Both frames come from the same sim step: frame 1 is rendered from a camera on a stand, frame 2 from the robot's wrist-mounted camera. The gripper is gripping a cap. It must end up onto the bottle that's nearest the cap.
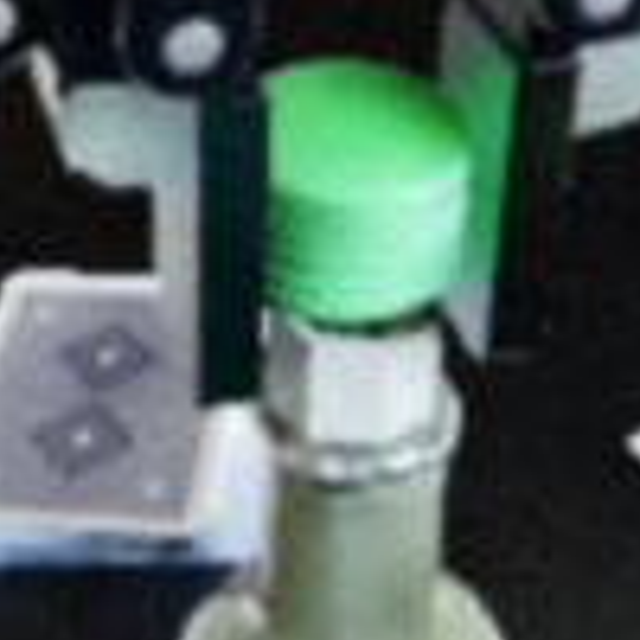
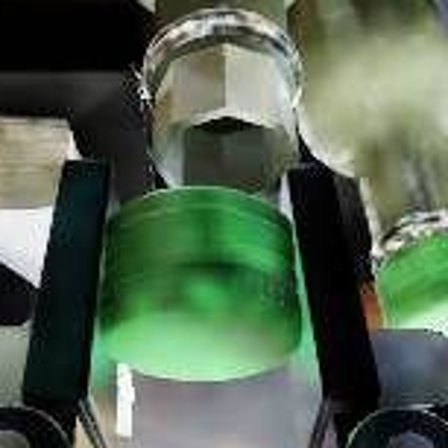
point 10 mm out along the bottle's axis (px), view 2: (229, 216)
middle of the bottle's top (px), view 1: (357, 293)
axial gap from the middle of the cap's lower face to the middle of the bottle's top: 9.4 mm

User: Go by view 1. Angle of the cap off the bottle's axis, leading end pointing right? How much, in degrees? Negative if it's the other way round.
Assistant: -1
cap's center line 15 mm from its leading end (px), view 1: (346, 139)
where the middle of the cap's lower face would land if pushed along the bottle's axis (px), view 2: (198, 182)
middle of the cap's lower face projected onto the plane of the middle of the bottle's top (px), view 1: (335, 322)
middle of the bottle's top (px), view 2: (226, 160)
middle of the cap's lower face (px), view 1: (338, 251)

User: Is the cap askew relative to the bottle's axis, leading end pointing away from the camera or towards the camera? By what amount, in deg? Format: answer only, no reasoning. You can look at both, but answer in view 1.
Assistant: away, 5°

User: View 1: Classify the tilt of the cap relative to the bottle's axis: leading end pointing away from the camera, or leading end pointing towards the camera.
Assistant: away
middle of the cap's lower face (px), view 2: (199, 234)

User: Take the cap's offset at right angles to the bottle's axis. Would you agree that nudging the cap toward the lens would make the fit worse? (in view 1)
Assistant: Yes

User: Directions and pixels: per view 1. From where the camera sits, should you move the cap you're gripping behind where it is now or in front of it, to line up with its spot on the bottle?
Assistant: Behind
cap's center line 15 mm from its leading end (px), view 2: (200, 334)
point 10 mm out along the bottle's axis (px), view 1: (361, 219)

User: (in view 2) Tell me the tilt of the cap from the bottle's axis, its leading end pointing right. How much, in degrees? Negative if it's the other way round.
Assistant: 0
